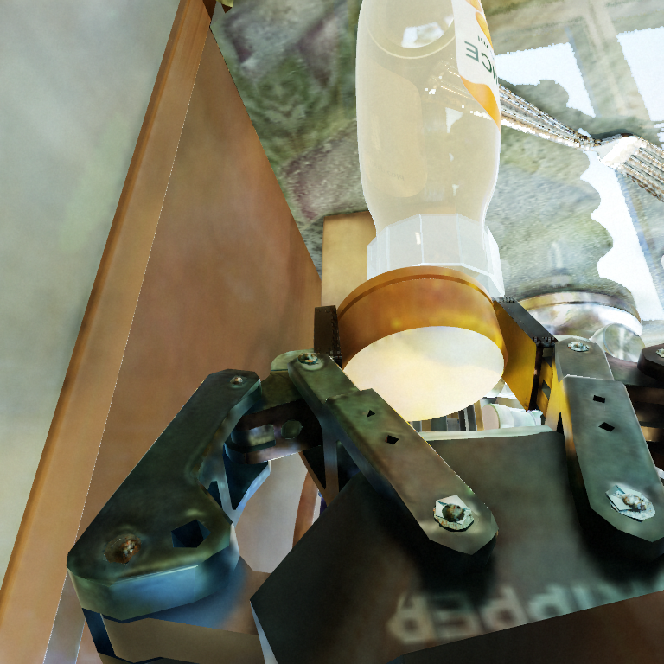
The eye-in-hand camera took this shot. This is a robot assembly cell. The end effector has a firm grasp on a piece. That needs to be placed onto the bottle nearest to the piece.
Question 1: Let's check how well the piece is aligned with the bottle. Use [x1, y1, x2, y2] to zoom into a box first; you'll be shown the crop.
[250, 140, 580, 470]
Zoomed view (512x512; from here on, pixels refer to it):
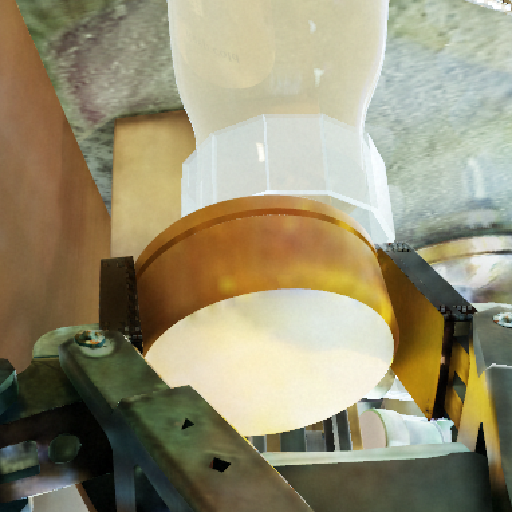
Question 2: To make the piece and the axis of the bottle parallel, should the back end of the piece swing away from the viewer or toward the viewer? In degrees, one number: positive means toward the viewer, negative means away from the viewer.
-13
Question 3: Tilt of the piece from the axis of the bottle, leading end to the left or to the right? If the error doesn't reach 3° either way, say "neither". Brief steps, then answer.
Leading end at (250, 283)
20 mm back along its center line: (264, 355)
If it were straight, that would be at (254, 367)
The difference has a component of 11.5 px to the right
At about 4.96 px/mm, that's 11.5 / 4.96 = 2.3 mm
Its back end leans asin(2.3 / 20) = 7° that way, so its leading end points to the left
Final answer: Left
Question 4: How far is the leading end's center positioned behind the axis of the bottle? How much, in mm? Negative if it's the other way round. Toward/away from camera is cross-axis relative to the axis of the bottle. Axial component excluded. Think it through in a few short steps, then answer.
Leading end at (250, 283), bottle at (283, 252)
Gap along the axis ≈ 9.7 mm
Pushed straight on, it lands at (248, 246)
Its miss has a component of 8.6 px toward the viewer
Scale that way ≈ 2.33 px/mm
Offset = 8.6 / 2.33 = 3.7 mm
Final answer: -3.7
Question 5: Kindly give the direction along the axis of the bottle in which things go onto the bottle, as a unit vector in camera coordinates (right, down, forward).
[0.03, -0.88, 0.47]
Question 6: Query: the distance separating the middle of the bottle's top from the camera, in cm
17.7 cm
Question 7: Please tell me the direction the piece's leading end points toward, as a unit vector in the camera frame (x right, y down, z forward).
[-0.04, -0.74, 0.67]
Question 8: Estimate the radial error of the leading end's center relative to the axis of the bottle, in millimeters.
8.7
